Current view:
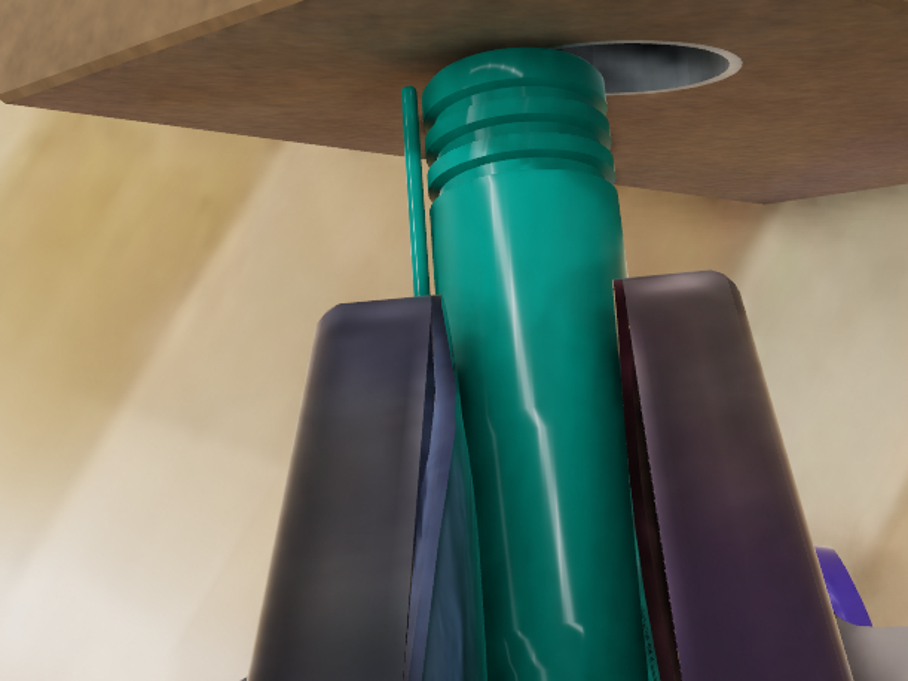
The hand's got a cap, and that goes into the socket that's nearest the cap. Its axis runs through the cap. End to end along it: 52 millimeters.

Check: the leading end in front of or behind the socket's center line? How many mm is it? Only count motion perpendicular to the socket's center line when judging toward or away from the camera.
3 mm in front
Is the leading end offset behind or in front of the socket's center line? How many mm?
3 mm in front
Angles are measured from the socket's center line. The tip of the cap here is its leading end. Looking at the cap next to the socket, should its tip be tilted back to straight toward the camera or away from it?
Its tip should be tilted back toward the camera.
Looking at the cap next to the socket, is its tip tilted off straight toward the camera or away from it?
Its tip is tilted off away from the camera.
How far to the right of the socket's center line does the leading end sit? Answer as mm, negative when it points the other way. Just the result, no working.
-7
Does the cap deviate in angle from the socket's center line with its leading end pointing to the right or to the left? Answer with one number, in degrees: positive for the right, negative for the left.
-4.9
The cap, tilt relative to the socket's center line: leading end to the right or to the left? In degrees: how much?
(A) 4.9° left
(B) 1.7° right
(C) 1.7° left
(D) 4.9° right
A
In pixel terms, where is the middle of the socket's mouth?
(602, 70)
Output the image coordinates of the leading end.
(501, 86)
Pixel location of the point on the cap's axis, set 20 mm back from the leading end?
(532, 385)
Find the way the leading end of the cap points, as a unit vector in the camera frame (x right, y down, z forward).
[-0.11, -0.91, 0.41]
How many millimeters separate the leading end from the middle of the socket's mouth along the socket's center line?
2 mm
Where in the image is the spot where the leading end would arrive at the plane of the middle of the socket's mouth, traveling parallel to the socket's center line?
(500, 63)
